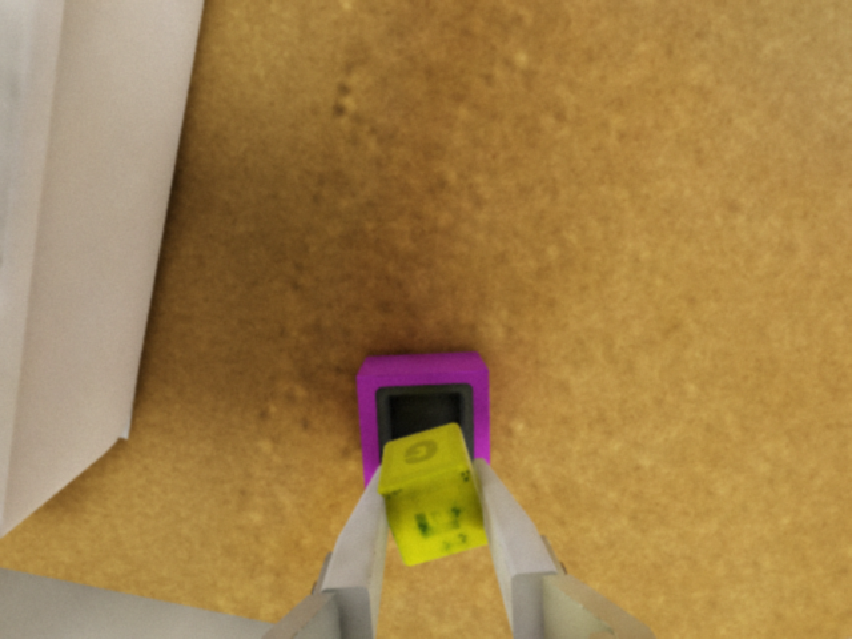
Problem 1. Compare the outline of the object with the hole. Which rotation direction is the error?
Counterclockwise
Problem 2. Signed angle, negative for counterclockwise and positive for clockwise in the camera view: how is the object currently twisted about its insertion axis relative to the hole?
-15°
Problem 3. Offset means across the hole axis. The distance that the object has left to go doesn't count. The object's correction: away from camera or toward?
Toward the camera.
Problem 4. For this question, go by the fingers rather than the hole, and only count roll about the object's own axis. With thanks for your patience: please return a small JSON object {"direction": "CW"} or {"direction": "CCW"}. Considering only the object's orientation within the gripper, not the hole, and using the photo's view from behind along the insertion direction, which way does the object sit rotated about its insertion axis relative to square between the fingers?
{"direction": "CCW"}
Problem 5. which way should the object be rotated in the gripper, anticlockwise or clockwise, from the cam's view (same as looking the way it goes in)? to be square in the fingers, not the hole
clockwise
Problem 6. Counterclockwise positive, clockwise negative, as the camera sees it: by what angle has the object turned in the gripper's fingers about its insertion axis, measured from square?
14°
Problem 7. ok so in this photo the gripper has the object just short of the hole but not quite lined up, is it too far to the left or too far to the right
too far to the right
